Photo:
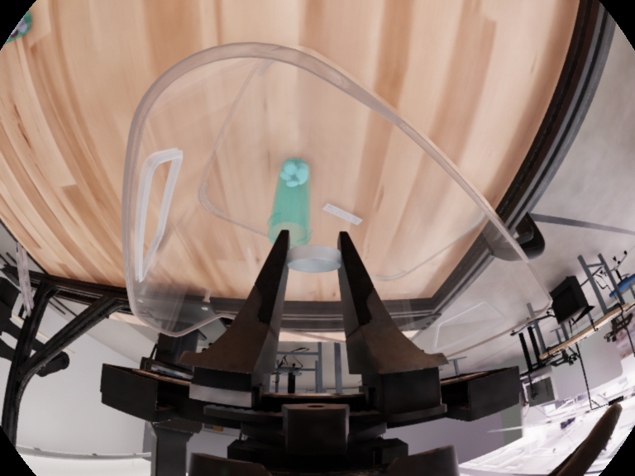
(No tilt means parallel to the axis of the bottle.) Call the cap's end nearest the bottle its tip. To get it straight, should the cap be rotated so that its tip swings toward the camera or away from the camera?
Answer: Away from the camera
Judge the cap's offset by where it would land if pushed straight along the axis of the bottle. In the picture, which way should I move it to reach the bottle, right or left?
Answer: left
